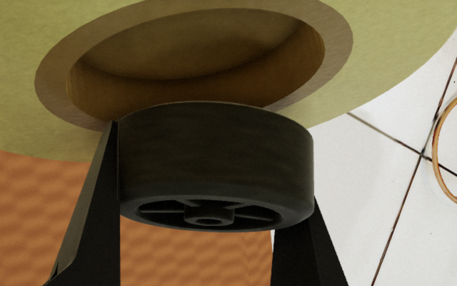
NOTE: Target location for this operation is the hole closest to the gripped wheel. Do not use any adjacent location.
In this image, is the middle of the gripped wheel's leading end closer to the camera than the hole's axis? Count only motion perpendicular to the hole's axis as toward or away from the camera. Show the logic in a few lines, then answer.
Leading end at (213, 130), hole at (198, 80)
Gap along the axis ≈ 3.5 mm
Pushed straight in, it lands at (210, 115)
Its miss has a component of 36.3 px farther from the camera
Scale that way ≈ 2.0 px/mm
Offset = 36.3 / 2.0 = 18.2 mm
=> No
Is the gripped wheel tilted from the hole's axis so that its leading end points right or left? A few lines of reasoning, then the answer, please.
Leading end at (213, 130)
10 mm back along its center line: (211, 177)
If it were straight, that would be at (221, 176)
The difference has a component of 10.6 px left
At about 4.96 px/mm, that's 10.6 / 4.96 = 2.1 mm
Its back end leans asin(2.1 / 10) = 12° that way, so its leading end points right
=> Right
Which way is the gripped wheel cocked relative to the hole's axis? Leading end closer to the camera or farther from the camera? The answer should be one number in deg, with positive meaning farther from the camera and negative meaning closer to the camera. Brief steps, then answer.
If it were straight, the gripped wheel would be seen about 71° from end-on
It's seen about 70° from end-on
Its back end leans 71 - 70 = 1° closer to the camera, so its leading end points farther from the camera
=> 1
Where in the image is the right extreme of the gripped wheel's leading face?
(304, 133)
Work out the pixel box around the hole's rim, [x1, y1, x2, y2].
[65, 8, 324, 127]
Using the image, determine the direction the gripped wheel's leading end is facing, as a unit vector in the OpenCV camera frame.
[0.04, -0.94, 0.33]
